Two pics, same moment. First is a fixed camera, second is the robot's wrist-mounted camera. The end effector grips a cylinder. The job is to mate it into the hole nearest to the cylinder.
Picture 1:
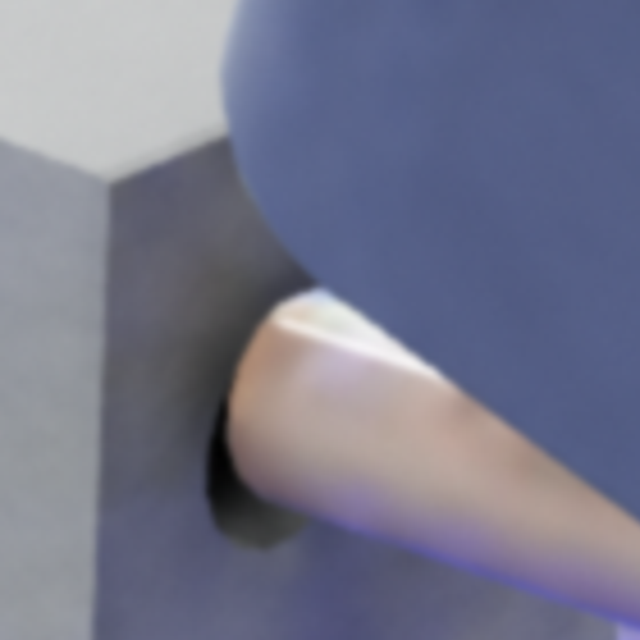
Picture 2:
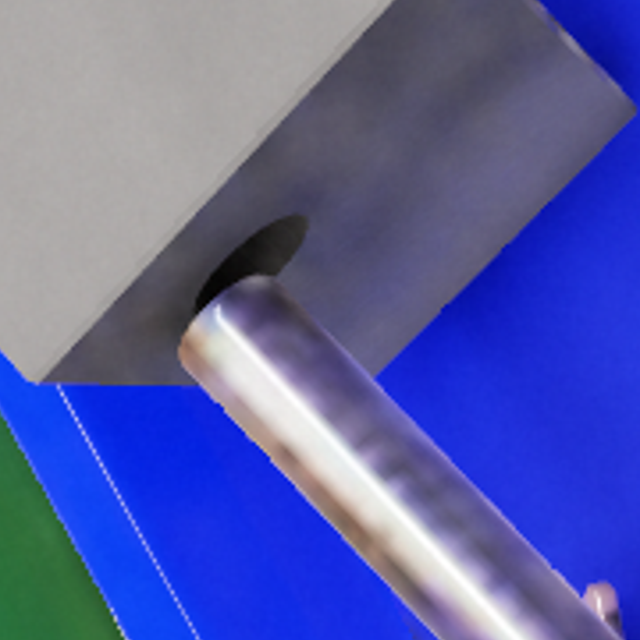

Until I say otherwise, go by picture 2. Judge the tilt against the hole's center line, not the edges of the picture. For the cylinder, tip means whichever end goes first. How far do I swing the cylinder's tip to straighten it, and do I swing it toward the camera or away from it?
2°, toward the camera

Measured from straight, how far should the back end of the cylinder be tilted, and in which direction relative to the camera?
2°, away from the camera

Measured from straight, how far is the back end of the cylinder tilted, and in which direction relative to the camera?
2°, toward the camera

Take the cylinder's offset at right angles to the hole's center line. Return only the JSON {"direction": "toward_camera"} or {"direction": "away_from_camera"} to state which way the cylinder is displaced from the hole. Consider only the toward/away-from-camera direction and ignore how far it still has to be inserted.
{"direction": "toward_camera"}

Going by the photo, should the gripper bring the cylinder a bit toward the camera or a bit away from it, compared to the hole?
A bit away from the camera, 3.3 mm.

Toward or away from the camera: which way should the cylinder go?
Away from the camera

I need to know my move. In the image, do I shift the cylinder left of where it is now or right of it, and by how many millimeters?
Right of it, 4.5 mm
